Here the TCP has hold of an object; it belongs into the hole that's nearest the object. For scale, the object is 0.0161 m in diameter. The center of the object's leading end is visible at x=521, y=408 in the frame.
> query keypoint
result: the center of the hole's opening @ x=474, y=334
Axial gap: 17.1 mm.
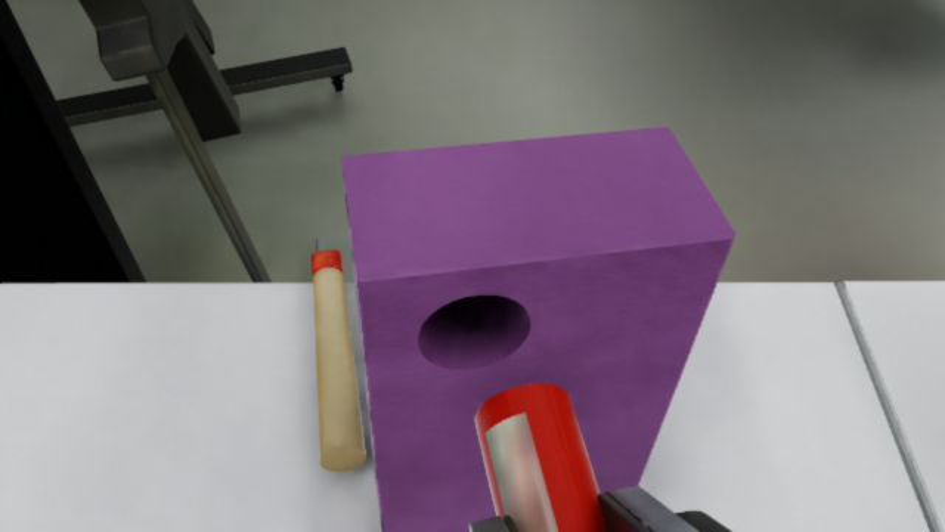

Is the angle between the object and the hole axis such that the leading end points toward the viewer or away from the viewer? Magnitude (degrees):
toward, 4°

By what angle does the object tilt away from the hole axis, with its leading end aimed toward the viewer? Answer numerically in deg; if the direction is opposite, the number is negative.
4
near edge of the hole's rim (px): x=463, y=297
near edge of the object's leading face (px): x=516, y=385
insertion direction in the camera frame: [-0.20, -0.71, 0.68]
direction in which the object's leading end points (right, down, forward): [-0.20, -0.76, 0.62]
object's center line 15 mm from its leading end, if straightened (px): x=545, y=490
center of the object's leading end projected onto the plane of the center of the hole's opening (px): x=499, y=329
